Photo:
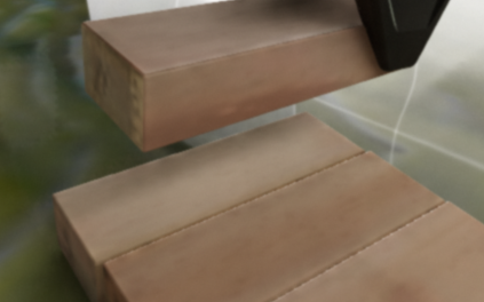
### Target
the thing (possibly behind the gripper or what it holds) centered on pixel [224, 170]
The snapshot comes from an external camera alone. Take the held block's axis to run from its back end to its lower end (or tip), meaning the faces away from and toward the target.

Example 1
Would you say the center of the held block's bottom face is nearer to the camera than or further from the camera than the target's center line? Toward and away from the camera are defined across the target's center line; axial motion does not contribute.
further
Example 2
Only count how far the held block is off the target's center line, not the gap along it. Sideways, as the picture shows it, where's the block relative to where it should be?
Too far right
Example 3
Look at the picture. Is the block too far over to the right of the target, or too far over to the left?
right
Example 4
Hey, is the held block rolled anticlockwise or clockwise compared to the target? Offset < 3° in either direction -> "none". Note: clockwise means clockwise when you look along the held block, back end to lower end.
none
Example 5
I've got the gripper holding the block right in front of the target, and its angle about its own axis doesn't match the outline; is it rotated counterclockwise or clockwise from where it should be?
It's rotated 2° counterclockwise from where it should be.
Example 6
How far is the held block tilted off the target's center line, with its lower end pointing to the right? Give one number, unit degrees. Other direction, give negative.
-1
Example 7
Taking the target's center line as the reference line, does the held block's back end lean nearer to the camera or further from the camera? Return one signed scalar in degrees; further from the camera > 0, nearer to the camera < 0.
0
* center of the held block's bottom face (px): (268, 77)
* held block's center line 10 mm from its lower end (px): (273, 36)
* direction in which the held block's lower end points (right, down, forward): [-0.11, 0.87, 0.49]
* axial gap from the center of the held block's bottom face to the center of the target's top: 0.0246 m
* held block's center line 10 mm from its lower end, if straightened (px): (272, 36)
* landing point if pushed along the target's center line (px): (258, 166)
